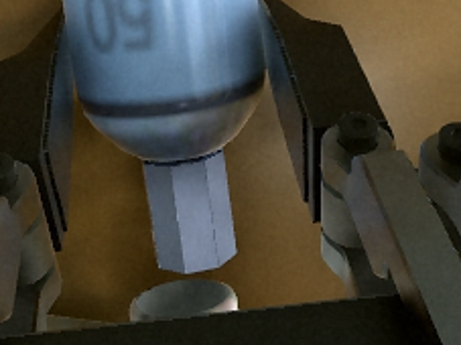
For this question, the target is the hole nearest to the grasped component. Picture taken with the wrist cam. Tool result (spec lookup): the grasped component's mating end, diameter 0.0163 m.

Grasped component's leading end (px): (195, 253)
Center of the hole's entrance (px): (182, 297)
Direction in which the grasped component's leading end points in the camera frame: [0.14, 0.98, 0.13]
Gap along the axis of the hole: 8 mm
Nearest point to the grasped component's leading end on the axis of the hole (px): (177, 260)
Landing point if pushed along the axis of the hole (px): (199, 289)
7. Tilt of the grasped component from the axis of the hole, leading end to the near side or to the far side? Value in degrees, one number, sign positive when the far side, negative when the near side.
+6
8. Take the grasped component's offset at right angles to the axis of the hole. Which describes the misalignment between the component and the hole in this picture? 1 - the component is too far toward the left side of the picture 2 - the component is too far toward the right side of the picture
2
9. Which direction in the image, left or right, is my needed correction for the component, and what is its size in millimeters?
Left, 4 mm
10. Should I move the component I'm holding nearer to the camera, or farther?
I should move it nearer.
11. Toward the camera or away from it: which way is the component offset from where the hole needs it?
Away
